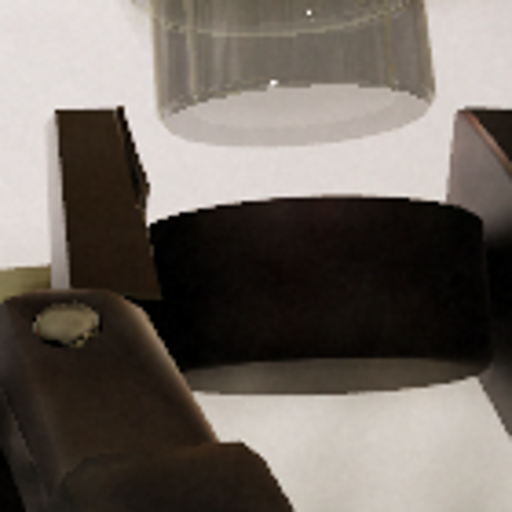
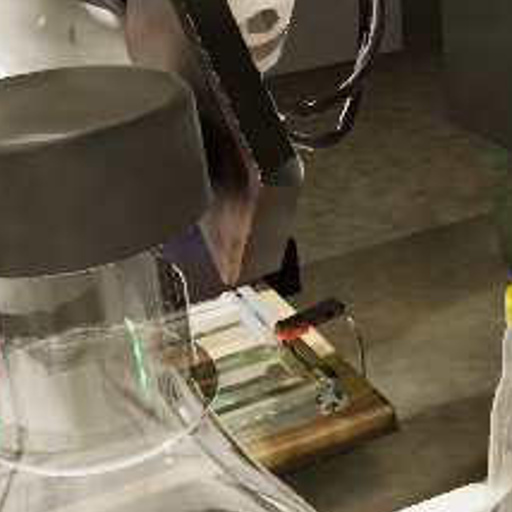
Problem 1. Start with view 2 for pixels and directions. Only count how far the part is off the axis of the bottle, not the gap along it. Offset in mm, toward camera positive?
3 mm
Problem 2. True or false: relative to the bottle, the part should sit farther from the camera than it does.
True
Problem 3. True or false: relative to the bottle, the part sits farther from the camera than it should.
False
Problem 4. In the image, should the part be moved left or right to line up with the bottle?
Left
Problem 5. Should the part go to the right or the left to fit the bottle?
It should go to the left.
